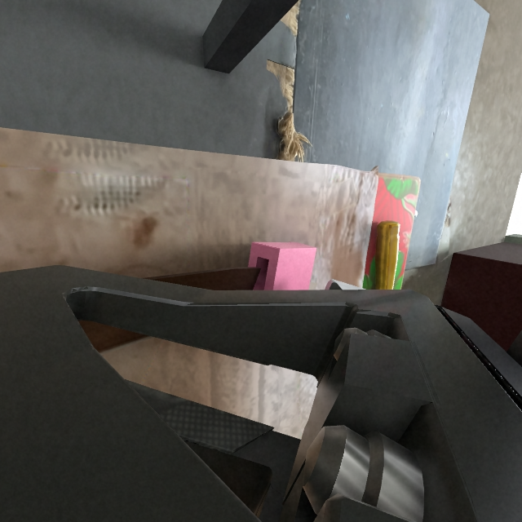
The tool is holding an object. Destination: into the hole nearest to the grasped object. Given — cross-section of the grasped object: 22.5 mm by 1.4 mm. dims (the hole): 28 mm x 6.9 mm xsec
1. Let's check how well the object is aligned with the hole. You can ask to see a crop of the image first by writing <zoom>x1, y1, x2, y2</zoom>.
<zoom>210, 230, 310, 330</zoom>
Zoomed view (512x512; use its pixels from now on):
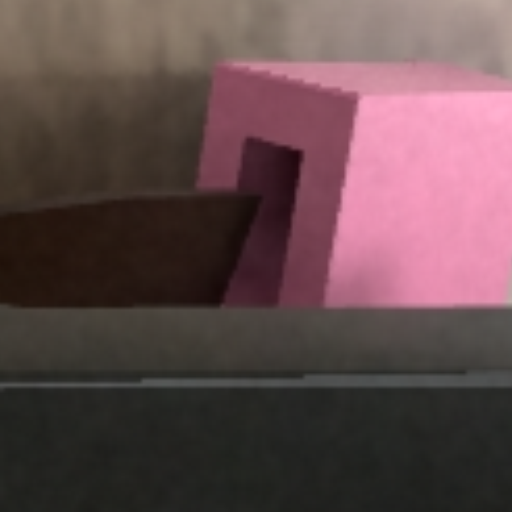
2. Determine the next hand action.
Turn the object 13 degrees anticlockwise, as seen from its rear end. Then guide it straight in.
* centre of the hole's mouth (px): (250, 284)
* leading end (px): (223, 281)
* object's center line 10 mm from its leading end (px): (158, 297)
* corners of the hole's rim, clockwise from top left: (244, 134), (303, 150), (256, 433), (201, 409)
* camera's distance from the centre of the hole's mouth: 12.4 cm
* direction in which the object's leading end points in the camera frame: [0.55, -0.06, 0.83]
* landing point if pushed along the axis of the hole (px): (236, 278)
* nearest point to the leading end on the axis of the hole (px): (237, 287)
